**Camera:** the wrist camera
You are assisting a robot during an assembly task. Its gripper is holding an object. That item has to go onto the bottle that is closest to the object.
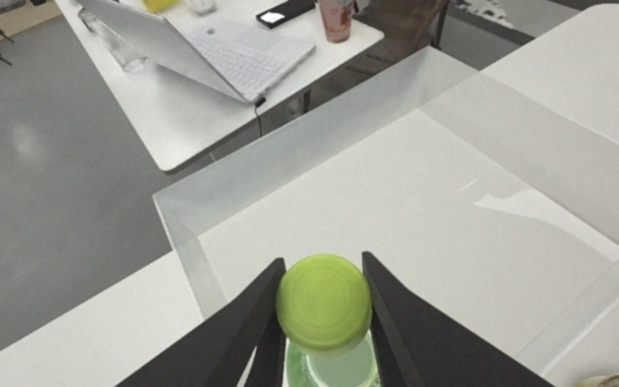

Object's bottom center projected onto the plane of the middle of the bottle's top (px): (331, 324)
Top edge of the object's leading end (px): (324, 266)
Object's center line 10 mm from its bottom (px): (322, 297)
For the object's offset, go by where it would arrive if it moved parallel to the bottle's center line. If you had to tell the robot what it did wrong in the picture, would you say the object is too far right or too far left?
I'd say it's too far left.
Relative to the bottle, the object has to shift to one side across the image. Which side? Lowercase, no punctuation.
right
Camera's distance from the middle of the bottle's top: 13.0 cm
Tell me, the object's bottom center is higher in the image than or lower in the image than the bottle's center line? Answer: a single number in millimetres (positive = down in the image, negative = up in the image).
-10
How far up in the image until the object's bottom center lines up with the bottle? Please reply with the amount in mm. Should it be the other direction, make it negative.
-10
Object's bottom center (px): (325, 308)
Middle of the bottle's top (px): (341, 350)
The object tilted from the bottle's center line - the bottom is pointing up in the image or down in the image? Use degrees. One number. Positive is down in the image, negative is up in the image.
5
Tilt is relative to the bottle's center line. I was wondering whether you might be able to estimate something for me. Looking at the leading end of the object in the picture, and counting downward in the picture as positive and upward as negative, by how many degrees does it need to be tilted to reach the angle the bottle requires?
-5°
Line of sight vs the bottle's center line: 7°
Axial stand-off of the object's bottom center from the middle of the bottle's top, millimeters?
Unclear from nearly end-on: probably 23 to 37 mm. A side view would help.
